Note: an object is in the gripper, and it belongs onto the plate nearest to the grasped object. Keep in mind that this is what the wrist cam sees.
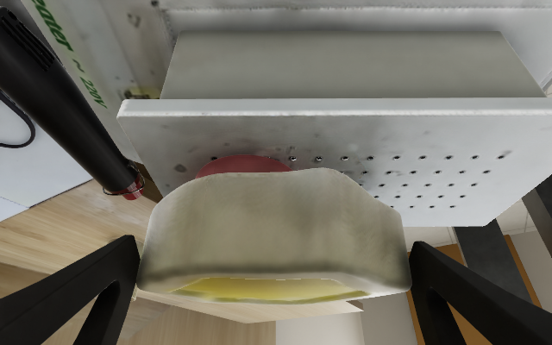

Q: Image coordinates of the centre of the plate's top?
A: [347, 185]

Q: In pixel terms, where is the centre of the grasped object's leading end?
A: [274, 216]

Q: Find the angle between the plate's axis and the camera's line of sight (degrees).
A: 59

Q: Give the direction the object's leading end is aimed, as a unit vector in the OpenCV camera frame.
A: [0.01, -0.88, 0.47]

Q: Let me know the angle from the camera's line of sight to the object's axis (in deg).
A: 70

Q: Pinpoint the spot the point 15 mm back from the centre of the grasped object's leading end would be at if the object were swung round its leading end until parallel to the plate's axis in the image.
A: [275, 252]

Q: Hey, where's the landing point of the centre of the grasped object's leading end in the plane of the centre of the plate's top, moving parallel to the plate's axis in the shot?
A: [274, 184]

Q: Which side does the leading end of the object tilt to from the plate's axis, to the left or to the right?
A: Right

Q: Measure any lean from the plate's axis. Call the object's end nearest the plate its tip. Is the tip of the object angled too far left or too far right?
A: Too far right

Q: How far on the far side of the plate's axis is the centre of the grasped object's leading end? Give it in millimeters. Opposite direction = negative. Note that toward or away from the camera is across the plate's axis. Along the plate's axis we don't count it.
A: -5.1

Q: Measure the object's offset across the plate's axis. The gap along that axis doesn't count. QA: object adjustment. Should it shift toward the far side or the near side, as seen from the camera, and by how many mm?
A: Far side, 5.1 mm

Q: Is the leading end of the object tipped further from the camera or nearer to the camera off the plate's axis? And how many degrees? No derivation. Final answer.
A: 6° nearer

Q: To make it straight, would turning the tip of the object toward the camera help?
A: No
